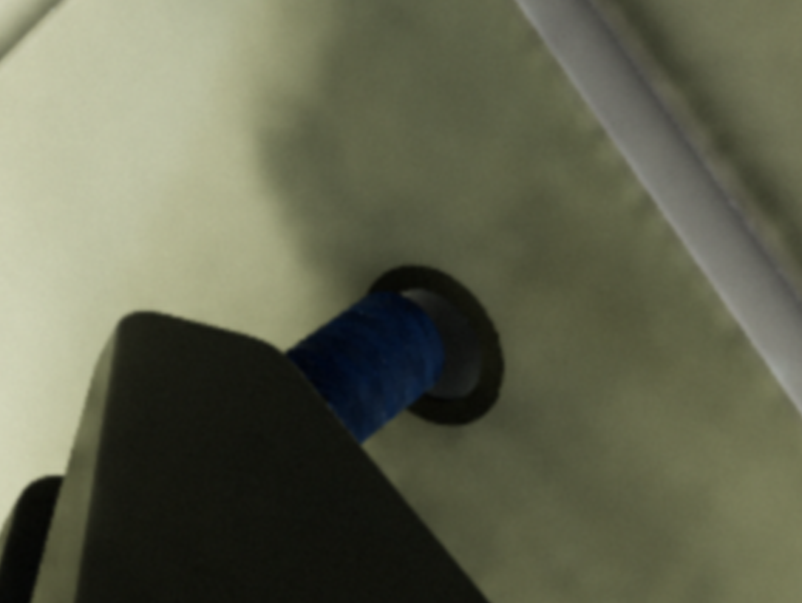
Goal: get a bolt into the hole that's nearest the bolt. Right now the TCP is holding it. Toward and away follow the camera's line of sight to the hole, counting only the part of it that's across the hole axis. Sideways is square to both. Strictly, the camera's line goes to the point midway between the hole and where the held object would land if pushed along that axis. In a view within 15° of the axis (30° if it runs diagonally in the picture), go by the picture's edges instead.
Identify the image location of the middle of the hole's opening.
(430, 346)

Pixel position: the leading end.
(398, 341)

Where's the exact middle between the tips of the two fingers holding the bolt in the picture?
(150, 438)

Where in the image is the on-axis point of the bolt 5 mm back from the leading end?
(359, 370)

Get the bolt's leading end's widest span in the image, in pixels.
113

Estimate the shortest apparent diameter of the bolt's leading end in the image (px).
83

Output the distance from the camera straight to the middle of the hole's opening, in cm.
13.7 cm

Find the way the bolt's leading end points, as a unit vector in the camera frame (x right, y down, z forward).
[0.52, -0.18, 0.84]

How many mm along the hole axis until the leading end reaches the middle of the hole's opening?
2.2 mm

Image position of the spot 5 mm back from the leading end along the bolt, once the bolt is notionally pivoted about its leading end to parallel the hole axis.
(359, 370)

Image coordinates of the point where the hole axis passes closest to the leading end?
(414, 358)

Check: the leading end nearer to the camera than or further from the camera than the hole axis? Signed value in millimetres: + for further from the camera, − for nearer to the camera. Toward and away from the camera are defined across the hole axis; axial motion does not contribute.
0.3

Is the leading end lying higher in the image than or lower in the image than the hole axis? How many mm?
1.7 mm higher
